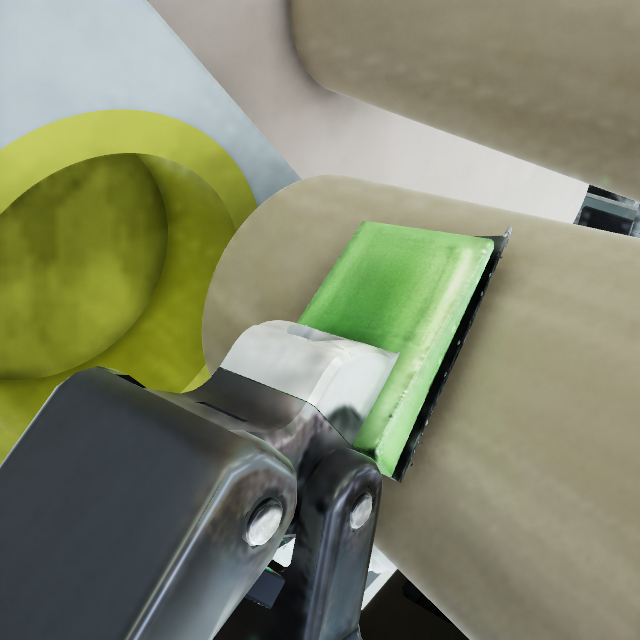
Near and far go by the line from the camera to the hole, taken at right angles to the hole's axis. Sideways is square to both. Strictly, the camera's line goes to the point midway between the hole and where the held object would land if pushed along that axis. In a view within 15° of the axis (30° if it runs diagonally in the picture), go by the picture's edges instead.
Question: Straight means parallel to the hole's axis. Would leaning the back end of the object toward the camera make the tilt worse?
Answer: Yes

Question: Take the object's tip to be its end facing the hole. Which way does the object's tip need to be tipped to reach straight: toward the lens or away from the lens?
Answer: Toward the lens, by 6.5°.

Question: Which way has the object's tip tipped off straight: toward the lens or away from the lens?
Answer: Away from the lens, by 6.5°.

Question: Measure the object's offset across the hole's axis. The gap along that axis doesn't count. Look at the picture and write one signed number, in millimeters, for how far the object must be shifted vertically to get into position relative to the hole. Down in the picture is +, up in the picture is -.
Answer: +25.4 mm

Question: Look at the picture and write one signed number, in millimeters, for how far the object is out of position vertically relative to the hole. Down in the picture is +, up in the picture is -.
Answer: -25.4 mm

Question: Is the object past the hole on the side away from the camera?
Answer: Yes

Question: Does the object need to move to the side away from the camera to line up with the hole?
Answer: No

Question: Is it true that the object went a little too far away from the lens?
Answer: Yes
